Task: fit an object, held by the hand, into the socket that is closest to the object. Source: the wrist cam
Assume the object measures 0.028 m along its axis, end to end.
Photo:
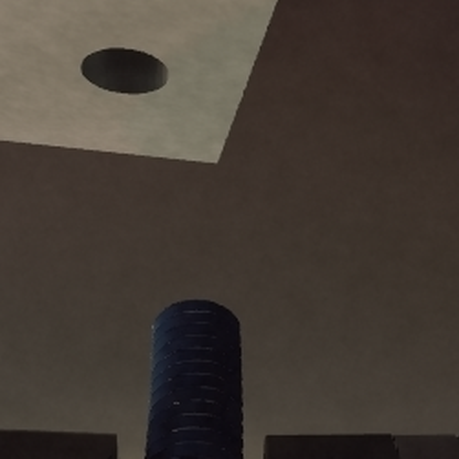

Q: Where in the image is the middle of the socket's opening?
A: (125, 71)
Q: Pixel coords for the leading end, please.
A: (196, 325)
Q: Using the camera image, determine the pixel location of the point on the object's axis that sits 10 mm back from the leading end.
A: (192, 420)
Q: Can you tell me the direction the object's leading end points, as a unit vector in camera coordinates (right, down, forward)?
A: [0.05, -0.51, 0.86]
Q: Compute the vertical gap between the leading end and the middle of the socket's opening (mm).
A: 27.8
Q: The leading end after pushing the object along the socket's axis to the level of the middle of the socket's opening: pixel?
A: (207, 63)
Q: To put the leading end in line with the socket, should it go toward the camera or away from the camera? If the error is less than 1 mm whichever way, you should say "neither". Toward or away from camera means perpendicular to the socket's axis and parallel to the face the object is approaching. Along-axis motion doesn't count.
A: away
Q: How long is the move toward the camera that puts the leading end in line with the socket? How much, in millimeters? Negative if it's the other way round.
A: -2.9
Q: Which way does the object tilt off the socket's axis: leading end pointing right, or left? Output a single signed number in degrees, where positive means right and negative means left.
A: 1
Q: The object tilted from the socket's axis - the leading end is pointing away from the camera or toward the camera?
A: away
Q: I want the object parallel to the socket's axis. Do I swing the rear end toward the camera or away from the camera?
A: away
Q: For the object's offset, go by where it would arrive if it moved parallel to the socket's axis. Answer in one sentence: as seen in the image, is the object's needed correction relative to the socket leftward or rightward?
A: Its needed correction is leftward.
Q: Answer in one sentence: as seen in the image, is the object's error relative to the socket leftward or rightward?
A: Its error is rightward.
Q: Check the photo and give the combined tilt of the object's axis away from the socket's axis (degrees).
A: 23
